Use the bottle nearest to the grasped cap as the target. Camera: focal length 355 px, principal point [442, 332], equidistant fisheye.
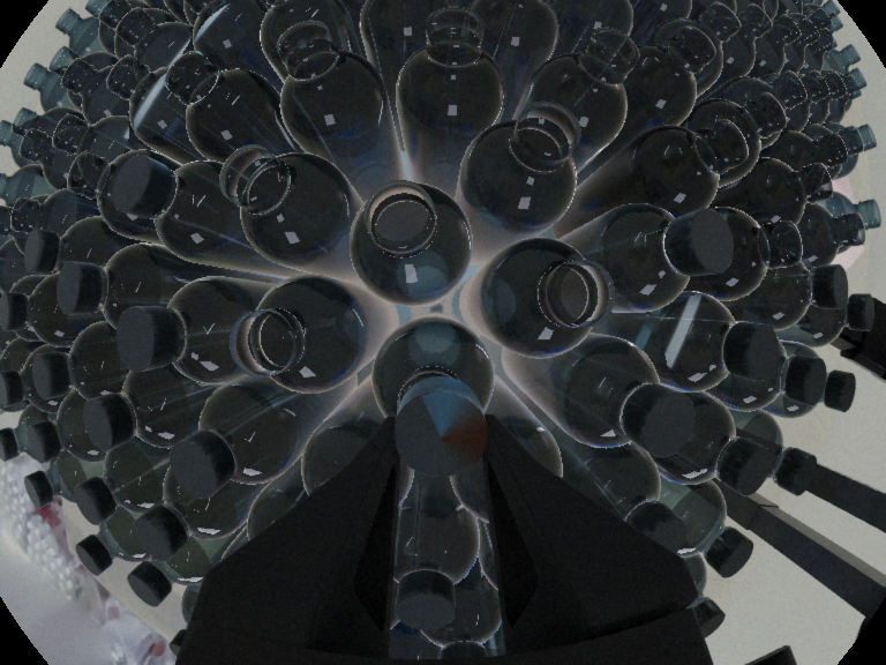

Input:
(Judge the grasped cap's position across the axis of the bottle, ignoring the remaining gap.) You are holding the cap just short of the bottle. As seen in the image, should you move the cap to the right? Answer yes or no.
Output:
No

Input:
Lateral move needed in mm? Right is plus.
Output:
-2.9 mm

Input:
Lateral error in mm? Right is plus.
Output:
2.9 mm

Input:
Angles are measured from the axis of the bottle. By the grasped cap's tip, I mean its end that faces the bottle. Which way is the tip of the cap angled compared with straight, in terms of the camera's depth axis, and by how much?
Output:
Toward the camera, 4.1°

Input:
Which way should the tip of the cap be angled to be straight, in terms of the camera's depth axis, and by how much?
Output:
Away from the camera, 4.1°

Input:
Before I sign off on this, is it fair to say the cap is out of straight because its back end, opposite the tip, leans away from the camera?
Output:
Yes
